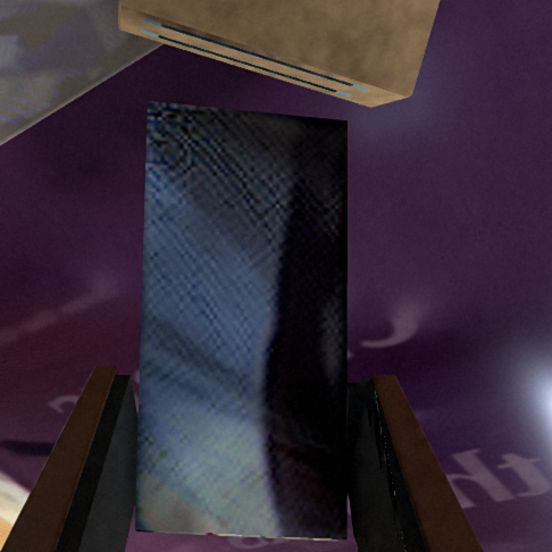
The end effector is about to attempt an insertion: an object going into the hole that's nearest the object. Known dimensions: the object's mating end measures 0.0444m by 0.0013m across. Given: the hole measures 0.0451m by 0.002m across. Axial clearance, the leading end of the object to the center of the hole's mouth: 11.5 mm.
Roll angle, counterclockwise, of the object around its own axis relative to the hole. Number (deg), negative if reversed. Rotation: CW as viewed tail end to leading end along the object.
8
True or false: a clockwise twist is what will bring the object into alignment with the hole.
True
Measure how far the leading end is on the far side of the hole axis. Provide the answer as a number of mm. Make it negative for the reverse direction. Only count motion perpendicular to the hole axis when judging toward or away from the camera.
-0.6
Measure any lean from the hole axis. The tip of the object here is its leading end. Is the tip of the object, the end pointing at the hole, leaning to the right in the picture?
No
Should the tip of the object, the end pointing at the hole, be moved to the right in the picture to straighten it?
Yes
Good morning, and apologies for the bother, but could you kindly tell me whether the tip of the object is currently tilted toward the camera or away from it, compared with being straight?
Away
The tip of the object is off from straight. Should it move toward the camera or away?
toward
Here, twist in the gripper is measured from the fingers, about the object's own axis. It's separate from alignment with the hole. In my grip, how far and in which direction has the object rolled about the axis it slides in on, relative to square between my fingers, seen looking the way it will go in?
11° clockwise
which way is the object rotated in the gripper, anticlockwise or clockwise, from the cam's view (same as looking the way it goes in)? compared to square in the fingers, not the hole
clockwise
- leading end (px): (248, 109)
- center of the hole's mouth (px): (260, 56)
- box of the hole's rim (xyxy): [161, 23, 350, 86]
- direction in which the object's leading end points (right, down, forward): [0.04, -0.99, 0.16]
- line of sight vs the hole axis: 73°
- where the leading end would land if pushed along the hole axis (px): (261, 55)
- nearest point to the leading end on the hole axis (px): (247, 109)
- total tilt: 20°
